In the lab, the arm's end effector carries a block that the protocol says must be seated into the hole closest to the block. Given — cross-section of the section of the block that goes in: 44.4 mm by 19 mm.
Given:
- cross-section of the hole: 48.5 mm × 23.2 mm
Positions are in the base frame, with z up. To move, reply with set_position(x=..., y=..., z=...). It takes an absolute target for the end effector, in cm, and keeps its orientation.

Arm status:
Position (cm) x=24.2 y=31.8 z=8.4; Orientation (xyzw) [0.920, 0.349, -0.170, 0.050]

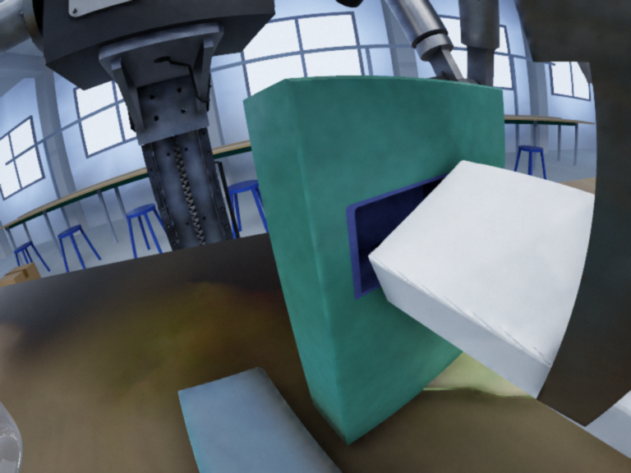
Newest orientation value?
[0.920, 0.349, -0.170, 0.050]
